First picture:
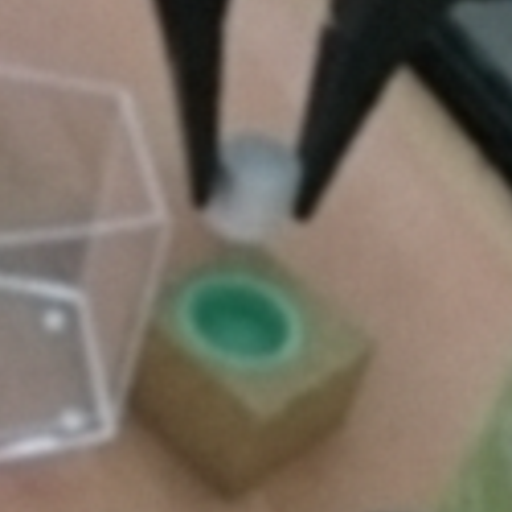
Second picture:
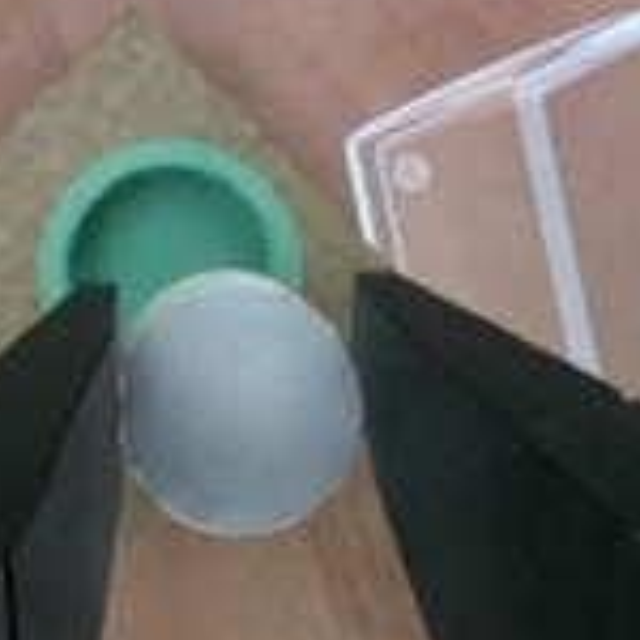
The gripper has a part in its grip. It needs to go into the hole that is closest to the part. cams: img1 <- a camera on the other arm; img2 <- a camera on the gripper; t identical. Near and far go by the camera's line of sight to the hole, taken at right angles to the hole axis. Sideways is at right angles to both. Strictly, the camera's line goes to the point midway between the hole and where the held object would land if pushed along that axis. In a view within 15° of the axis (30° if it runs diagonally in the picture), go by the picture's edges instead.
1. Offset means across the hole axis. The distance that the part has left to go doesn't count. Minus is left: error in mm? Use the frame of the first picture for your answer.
-7.7 mm
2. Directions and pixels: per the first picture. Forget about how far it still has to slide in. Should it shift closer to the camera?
Yes
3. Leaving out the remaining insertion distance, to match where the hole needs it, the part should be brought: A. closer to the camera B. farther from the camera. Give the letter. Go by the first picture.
A
